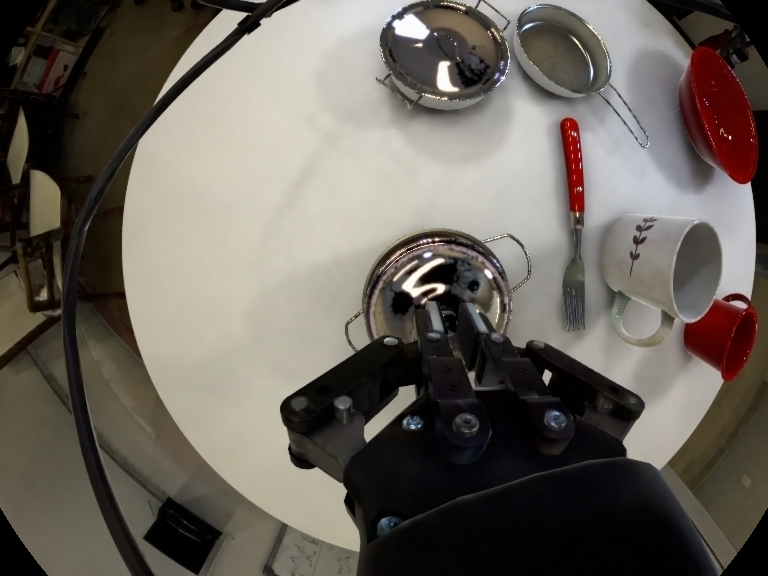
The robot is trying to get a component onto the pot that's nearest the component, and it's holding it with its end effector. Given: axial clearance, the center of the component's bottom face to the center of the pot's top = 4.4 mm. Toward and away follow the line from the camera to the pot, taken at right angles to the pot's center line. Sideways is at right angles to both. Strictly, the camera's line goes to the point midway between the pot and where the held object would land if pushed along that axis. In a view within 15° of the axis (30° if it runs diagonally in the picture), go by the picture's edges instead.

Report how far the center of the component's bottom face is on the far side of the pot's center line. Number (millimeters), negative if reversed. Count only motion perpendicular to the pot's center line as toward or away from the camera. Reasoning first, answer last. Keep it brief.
Leading end at (440,314), pot at (438,305)
Gap along the axis ≈ 4.4 mm
Pushed straight on, it lands at (439,312)
Its miss has a component of 7.6 px away from the camera
Scale that way ≈ 1.5 px/mm
Offset = 7.6 / 1.5 = 5.1 mm
=> +5.1

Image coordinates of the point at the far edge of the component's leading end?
(463,375)

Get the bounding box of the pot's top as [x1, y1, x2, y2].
[362, 229, 510, 372]

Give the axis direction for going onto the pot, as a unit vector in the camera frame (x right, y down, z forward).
[0.06, -0.23, 0.97]

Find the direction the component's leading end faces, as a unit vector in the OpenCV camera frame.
[0.02, -0.24, 0.97]

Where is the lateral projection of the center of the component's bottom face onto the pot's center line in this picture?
(438,307)

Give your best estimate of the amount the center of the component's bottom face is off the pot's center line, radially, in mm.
5.2 mm
